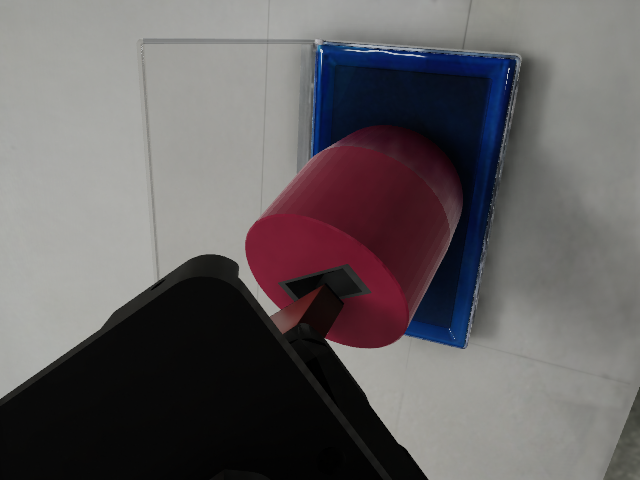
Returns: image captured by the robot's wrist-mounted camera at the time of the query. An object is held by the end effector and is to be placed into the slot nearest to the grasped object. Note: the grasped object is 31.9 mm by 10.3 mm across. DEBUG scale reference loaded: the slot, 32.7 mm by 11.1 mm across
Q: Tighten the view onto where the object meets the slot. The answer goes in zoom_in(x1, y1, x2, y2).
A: zoom_in(250, 240, 400, 390)
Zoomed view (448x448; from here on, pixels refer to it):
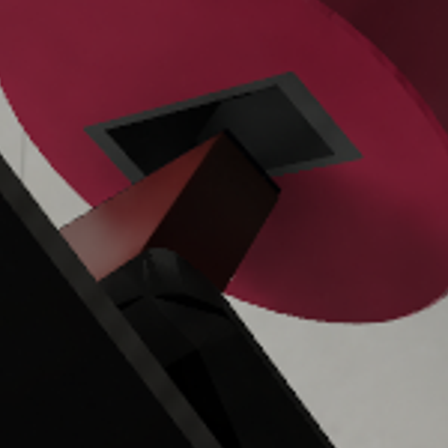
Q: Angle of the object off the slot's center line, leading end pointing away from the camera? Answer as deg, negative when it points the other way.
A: 16
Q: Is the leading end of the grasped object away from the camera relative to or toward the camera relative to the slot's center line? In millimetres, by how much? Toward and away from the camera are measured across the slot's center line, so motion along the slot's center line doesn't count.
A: 7 mm away
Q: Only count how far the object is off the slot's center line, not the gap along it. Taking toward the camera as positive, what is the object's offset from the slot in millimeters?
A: -7 mm
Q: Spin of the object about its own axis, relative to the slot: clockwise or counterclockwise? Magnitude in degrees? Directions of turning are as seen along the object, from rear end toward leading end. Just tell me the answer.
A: 7° counterclockwise
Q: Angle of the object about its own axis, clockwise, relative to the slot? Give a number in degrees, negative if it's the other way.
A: -7
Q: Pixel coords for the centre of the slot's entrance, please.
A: [214, 142]
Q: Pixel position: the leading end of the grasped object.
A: [166, 209]
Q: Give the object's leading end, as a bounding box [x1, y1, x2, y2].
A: [57, 124, 285, 285]
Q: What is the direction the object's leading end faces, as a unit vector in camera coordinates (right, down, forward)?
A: [0.38, -0.49, 0.79]
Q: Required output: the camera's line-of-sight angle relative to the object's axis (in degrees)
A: 45
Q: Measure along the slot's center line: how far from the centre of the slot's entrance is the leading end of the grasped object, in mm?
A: 7 mm
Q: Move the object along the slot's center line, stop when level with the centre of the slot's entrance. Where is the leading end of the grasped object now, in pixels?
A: [194, 168]
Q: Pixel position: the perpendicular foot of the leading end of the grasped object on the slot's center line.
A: [185, 183]
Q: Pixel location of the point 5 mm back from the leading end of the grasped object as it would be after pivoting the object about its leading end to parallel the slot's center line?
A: [145, 240]
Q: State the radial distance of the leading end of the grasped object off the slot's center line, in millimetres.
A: 8
